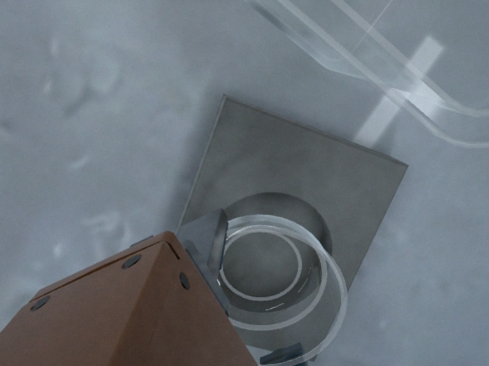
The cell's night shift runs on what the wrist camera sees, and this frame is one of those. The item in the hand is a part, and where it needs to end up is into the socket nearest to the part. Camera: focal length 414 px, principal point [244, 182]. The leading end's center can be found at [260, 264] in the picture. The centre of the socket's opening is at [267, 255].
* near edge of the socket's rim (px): [248, 195]
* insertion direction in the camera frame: [-0.11, -0.28, 0.95]
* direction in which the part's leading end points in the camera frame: [0.04, -0.35, 0.94]
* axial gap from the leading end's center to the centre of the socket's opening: 9 mm
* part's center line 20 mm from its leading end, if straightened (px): [266, 282]
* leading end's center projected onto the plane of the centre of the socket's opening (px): [257, 256]

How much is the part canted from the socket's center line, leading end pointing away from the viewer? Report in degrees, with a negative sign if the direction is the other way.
-1

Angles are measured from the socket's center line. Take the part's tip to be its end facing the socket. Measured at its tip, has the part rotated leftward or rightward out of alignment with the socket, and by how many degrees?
Rightward, 9°

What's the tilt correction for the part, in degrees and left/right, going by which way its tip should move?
9° left
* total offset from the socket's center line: 6 mm
